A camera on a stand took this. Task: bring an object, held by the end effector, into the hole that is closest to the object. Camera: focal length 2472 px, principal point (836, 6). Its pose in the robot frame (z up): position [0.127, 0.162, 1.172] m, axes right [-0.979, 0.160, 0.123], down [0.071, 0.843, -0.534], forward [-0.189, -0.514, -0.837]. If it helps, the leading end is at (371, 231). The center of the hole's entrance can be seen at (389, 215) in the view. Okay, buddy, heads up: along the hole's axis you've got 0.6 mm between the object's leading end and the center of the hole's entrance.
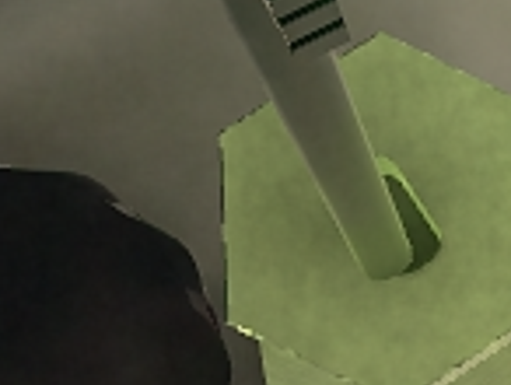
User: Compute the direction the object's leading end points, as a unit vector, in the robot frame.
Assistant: [-0.07, -0.28, -0.96]

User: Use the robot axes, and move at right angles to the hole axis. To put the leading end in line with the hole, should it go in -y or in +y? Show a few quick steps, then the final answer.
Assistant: Move right ≈ 1.4 mm, along [-0.99, 0.11, -0.01]
Move down in the image ≈ -1.4 mm, along [0.10, 0.92, -0.38]
y: 1.4 × 0.11 + -1.4 × 0.92 = -1.1 mm
So: -y

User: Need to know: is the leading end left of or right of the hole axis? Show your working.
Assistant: Leading end at (371, 231), hole at (389, 215)
Gap along the axis ≈ 0.6 mm
Pushed straight in, it lands at (371, 232)
Its miss has a component of 17.1 px left
Scale that way ≈ 12.24 px/mm
Offset = 17.1 / 12.24 = 1.4 mm
So: left

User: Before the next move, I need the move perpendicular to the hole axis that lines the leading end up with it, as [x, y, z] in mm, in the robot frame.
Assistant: [-1.5, -1.1, 0.5]

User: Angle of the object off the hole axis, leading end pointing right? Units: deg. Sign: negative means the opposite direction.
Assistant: 3

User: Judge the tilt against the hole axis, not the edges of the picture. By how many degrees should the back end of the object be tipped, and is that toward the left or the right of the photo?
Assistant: 3°, toward the right.

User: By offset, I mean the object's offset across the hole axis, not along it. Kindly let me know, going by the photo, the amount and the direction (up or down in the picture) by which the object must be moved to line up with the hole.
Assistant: Up, 1.4 mm

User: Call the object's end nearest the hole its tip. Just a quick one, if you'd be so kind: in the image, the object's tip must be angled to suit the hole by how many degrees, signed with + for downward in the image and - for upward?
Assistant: -6°

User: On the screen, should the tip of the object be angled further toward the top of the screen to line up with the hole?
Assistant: Yes

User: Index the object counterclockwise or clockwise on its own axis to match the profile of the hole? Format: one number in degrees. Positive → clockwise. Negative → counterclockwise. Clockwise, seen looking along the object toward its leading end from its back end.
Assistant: -5

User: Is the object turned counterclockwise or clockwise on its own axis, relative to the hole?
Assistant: clockwise
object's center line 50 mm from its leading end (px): (303, 84)
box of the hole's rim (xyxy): [338, 157, 440, 274]
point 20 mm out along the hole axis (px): (379, 193)
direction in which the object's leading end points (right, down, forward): [-0.09, 0.27, 0.96]
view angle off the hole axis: 5°
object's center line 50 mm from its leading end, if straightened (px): (335, 168)
